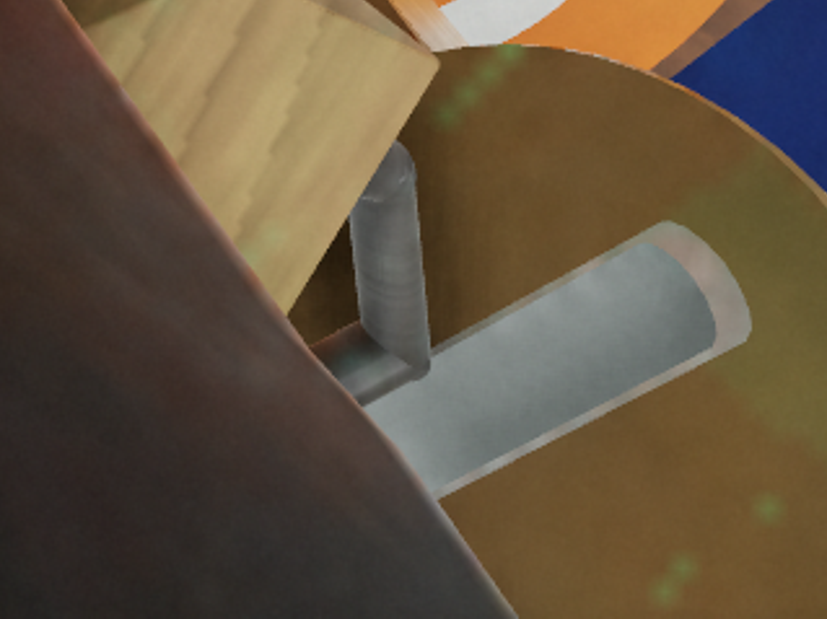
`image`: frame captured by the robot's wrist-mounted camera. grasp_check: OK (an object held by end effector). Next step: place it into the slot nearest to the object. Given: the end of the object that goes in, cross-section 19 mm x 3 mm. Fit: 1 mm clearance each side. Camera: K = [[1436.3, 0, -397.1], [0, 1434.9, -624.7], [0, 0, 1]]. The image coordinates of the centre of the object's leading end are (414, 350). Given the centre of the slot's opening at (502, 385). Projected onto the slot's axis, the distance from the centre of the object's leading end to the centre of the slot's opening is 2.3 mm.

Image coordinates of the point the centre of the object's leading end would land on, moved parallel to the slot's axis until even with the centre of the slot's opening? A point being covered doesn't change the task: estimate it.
(441, 371)
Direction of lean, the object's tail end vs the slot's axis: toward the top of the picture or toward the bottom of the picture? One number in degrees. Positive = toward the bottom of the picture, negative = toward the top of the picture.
13
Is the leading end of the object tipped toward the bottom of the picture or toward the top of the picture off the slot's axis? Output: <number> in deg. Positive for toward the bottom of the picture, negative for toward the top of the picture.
-13
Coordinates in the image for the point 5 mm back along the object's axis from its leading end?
(351, 328)
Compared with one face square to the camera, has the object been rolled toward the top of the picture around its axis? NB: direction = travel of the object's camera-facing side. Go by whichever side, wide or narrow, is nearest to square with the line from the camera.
No
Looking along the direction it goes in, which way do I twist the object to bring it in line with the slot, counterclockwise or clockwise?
Twist it 19° clockwise.
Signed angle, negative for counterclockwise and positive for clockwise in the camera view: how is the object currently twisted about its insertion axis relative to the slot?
-19°
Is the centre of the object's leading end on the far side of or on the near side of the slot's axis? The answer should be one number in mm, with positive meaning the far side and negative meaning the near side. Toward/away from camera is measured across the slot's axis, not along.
2.7
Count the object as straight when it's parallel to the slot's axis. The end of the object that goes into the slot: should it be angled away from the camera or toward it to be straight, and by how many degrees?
Toward the camera, 4°
